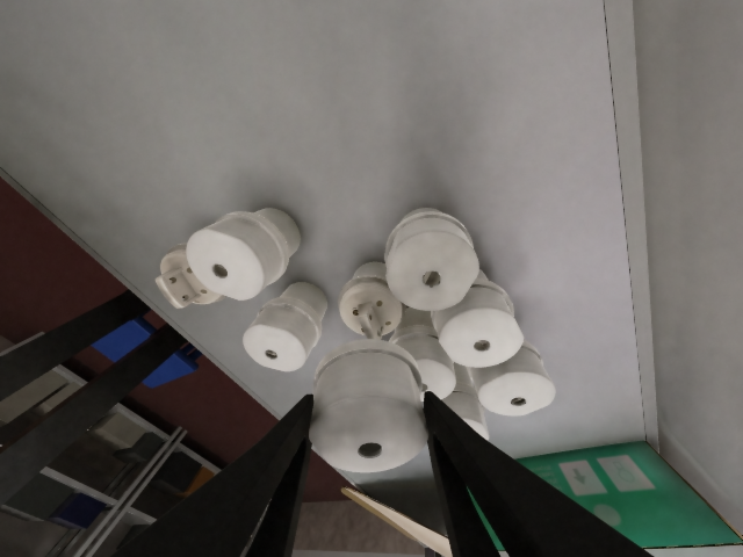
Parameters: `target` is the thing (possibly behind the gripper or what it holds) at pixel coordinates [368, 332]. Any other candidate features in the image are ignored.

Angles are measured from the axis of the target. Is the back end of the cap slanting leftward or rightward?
It slants rightward.

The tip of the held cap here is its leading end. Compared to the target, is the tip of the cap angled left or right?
Left.

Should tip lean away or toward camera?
toward

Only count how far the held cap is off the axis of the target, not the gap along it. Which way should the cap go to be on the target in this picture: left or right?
left
